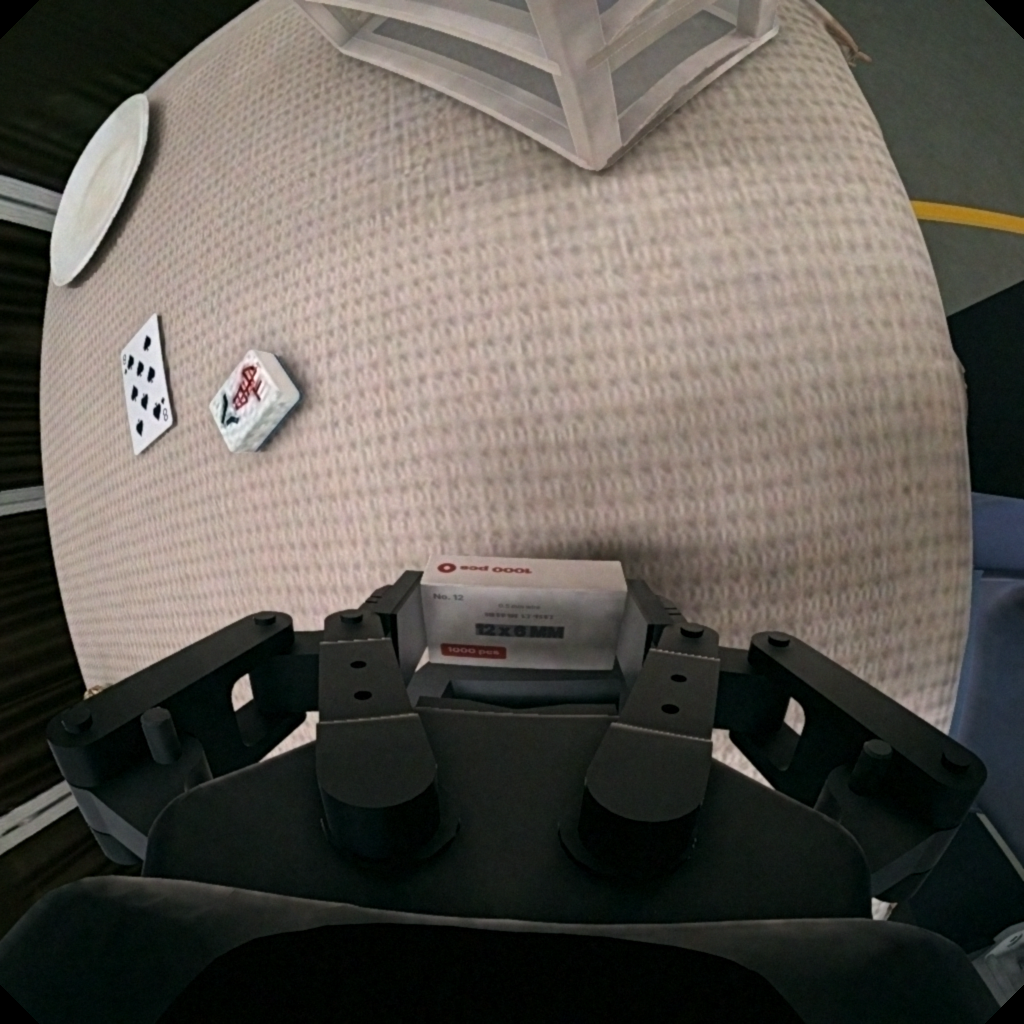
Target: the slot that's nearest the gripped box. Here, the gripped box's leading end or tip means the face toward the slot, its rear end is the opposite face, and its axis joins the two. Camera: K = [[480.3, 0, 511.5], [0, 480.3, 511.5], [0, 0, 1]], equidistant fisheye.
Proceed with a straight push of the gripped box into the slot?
No. Tilt the gripped box's rear end 10° left and 10° away from the camera, pivoting on its leading end. Twist it 10° clockwise, as seen from its rear end. Shift the gripped box 2 mm left and 10 mm towards the camera. Then slide it straight in.
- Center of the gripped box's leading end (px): (521,651)
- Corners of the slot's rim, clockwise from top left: (449,679), (621,678), (618,715), (432,711)
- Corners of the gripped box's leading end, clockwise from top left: (437,631), (607,637), (612,670), (429,663)
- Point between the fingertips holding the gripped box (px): (523,611)
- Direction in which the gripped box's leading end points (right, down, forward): [-0.02, 0.89, 0.46]
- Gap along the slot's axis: 10 mm
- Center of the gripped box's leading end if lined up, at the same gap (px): (520,671)
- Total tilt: 15°
